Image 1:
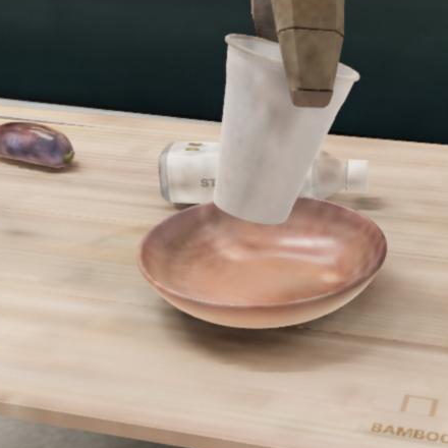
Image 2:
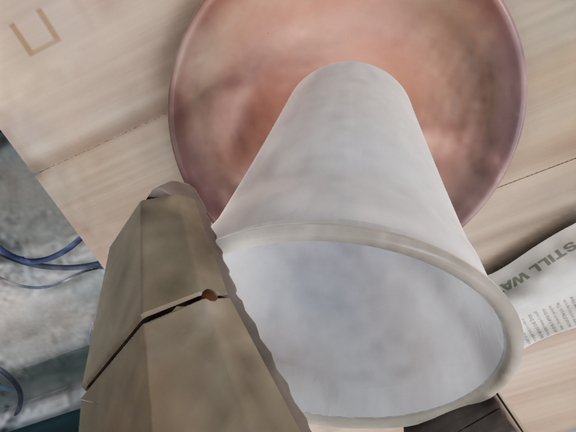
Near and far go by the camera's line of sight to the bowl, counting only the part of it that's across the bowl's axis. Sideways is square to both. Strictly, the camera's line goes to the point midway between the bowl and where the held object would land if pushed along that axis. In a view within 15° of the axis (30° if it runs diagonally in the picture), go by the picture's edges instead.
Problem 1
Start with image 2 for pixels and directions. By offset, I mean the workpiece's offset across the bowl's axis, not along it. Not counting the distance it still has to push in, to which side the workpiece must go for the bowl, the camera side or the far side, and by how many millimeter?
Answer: To the far side, 18.5 mm.
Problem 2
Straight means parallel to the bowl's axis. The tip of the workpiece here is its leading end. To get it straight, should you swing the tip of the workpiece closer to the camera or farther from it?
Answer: farther
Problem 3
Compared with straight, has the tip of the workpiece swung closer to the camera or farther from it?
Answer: closer
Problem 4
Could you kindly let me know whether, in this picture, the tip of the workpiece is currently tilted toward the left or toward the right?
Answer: The tip is tilted toward the right.
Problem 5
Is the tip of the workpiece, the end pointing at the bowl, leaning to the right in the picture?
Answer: Yes
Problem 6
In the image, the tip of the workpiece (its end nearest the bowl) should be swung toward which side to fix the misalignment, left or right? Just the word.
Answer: left
